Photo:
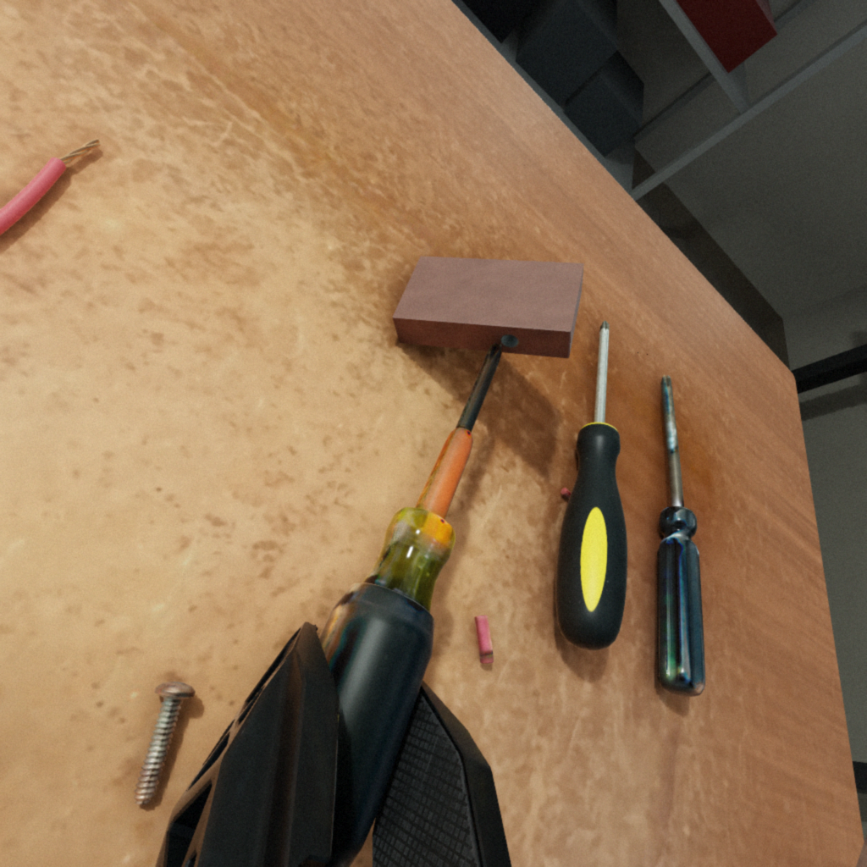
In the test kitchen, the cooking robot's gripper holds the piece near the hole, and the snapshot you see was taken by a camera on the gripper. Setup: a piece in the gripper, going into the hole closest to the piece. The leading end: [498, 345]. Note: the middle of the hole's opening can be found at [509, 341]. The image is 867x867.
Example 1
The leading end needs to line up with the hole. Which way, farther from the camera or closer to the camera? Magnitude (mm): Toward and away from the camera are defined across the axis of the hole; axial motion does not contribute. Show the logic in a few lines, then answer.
Leading end at [498, 345], hole at [509, 341]
Gap along the axis ≈ 1.0 mm
Pushed straight in, it lands at [498, 343]
Its miss has a component of 5.3 px farther from the camera
Scale that way ≈ 2.15 px/mm
Offset = 5.3 / 2.15 = 2.5 mm
Answer: 2.5 mm closer
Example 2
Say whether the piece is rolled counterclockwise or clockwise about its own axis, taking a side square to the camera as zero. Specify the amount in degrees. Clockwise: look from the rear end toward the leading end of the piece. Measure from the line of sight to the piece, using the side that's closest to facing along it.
19 degrees counterclockwise
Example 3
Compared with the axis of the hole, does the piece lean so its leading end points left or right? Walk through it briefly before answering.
Leading end at [498, 345]
50 mm back along its center line: [447, 466]
If it were straight, that would be at [461, 471]
The difference has a component of 15.0 px left
At about 3.55 px/mm, that's 15.0 / 3.55 = 4.2 mm
Its rear end leans asin(4.2 / 50) = 5° that way, so its leading end points right
Answer: Right
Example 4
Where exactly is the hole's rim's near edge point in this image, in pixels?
[511, 335]
